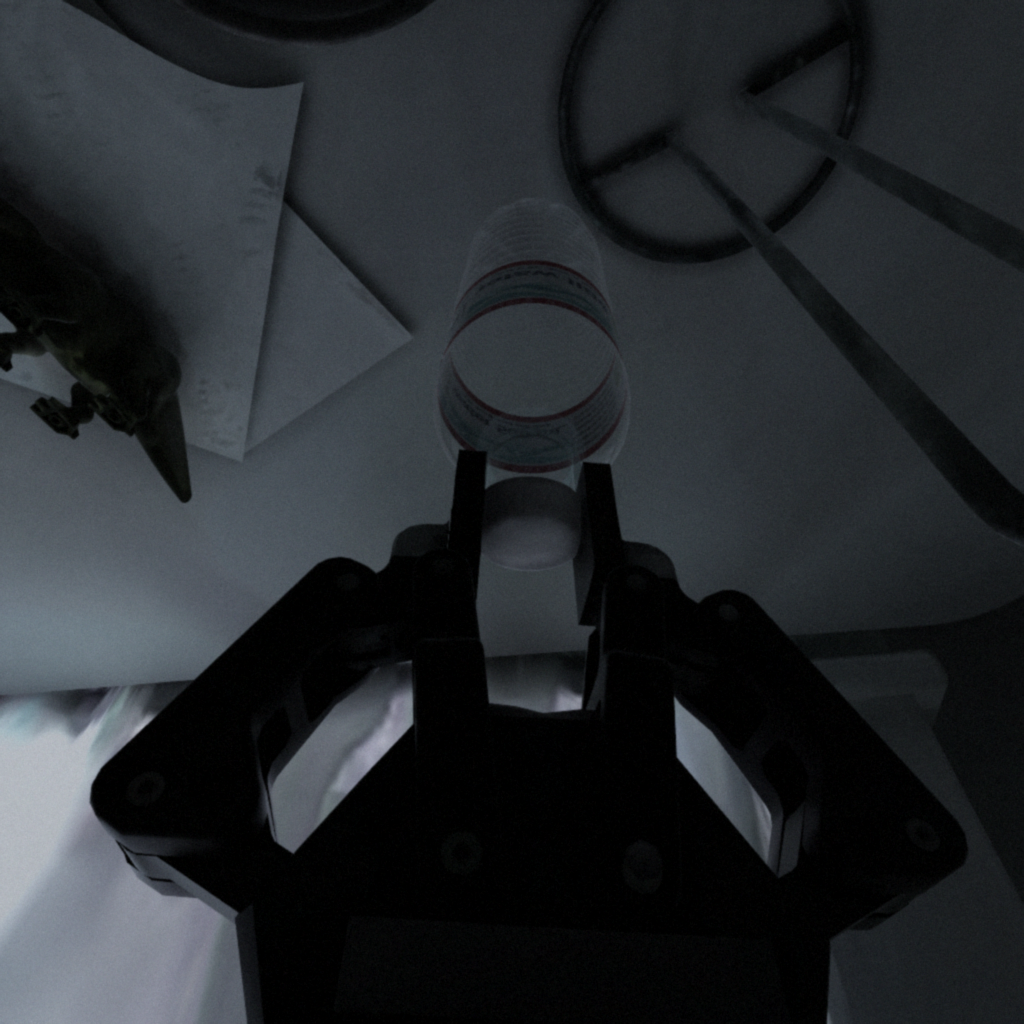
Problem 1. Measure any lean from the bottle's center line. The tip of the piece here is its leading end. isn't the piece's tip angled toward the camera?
yes
